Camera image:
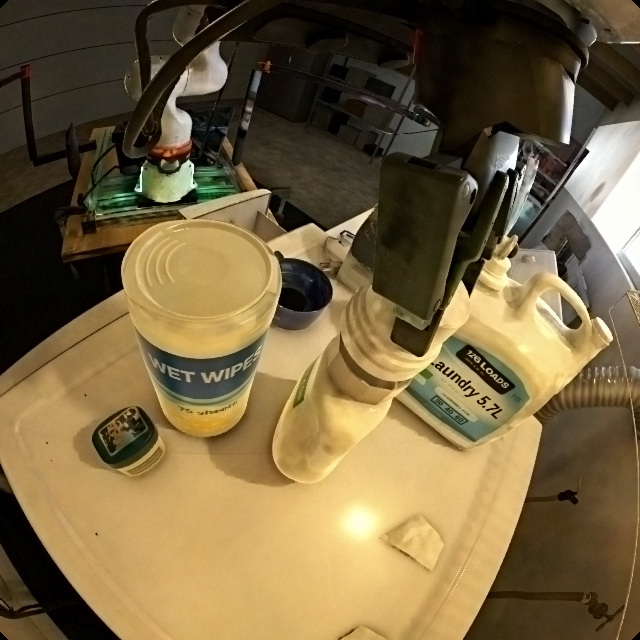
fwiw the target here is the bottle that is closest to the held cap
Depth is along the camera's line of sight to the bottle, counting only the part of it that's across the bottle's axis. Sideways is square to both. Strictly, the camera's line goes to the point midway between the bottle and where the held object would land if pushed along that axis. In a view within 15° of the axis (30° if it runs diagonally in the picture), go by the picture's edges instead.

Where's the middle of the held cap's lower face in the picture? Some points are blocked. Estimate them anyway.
(386, 335)
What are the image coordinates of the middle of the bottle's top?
(380, 351)
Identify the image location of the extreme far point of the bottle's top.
(399, 328)
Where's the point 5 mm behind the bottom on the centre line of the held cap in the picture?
(389, 332)
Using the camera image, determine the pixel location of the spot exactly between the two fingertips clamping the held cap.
(431, 328)
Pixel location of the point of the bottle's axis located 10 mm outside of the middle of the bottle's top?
(386, 343)
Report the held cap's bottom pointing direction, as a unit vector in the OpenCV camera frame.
[-0.30, 0.52, 0.80]
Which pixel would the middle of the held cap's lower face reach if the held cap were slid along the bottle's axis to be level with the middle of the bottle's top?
(382, 340)
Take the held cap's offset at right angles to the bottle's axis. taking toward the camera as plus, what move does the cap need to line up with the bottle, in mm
+10.0 mm
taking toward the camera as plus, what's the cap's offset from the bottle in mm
-10.0 mm
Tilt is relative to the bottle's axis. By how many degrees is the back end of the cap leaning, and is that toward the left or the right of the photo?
3°, toward the right.
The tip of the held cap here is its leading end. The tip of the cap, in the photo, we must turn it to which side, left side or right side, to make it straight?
right
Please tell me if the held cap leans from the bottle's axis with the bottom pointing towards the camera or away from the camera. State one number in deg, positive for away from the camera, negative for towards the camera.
4
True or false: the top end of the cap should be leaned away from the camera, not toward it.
True
